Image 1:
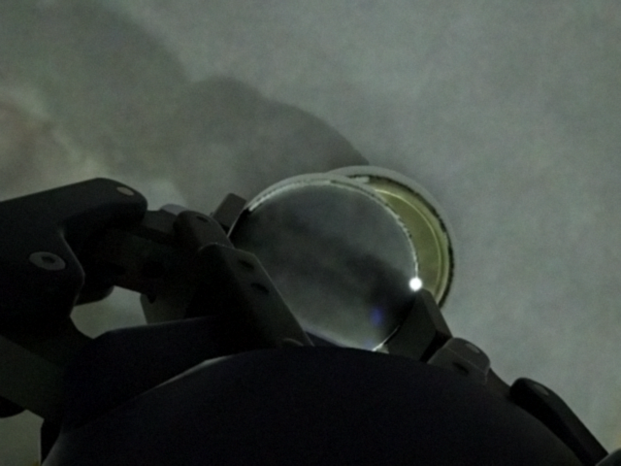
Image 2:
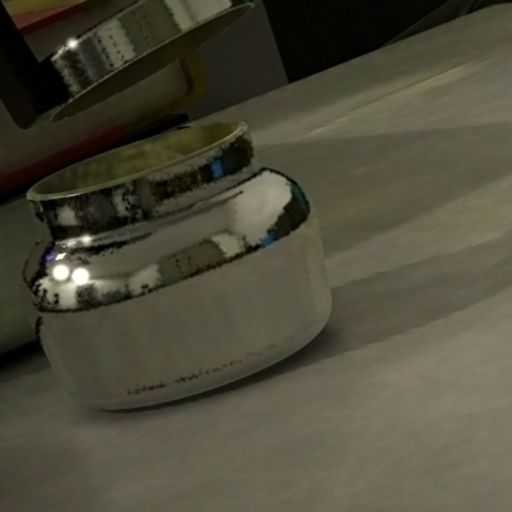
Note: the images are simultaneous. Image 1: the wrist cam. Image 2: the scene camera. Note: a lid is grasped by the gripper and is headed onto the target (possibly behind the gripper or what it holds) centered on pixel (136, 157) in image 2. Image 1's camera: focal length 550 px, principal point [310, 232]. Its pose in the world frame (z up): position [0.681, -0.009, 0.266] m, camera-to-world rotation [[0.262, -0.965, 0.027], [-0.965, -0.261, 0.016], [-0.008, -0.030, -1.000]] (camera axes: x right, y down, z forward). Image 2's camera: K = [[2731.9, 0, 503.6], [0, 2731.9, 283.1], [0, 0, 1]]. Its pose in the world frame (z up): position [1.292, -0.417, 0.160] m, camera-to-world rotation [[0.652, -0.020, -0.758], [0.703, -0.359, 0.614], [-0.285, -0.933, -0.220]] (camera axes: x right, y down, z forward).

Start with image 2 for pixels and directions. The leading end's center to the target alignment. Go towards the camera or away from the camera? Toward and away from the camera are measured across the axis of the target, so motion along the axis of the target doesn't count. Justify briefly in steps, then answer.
Leading end at [152, 63], target at [136, 157]
Gap along the axis ≈ 20.9 mm
Pushed straight on, it lands at [176, 136]
Its miss has a component of 7.2 px away from the camera
Scale that way ≈ 0.51 px/mm
Offset = 7.2 / 0.51 = 14.1 mm
So: Towards
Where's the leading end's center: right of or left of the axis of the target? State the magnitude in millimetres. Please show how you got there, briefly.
Leading end at [152, 63], target at [136, 157]
Gap along the axis ≈ 20.9 mm
Pushed straight on, it lands at [176, 136]
Its miss has a component of 44.6 px right
Scale that way ≈ 3.76 px/mm
Offset = 44.6 / 3.76 = 11.9 mm
So: 11.9 mm right
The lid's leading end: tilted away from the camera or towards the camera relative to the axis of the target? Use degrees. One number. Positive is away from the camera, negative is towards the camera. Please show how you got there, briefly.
If it were straight, the lid would be seen about 84° from end-on
It's seen about 95° from end-on
Its rear end leans 95 - 84 = 11° away from the camera, so its leading end points towards the camera
So: -11
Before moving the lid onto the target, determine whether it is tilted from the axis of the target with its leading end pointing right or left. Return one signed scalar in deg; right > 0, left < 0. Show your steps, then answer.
Leading end at [152, 63]
10 mm back along its center line: [133, 30]
If it were straight, that would be at [140, 27]
The difference has a component of 7.9 px left
At about 3.75 px/mm, that's 7.9 / 3.75 = 2.1 mm
Its rear end leans asin(2.1 / 10) = 12° that way, so its leading end points right
So: 12
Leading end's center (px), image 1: [319, 266]
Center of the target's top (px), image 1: [368, 262]
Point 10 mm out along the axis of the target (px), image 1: [370, 263]
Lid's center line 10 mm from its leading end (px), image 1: [319, 276]
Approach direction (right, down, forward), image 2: [0.28, 0.93, 0.22]
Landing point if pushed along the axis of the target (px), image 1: [318, 264]
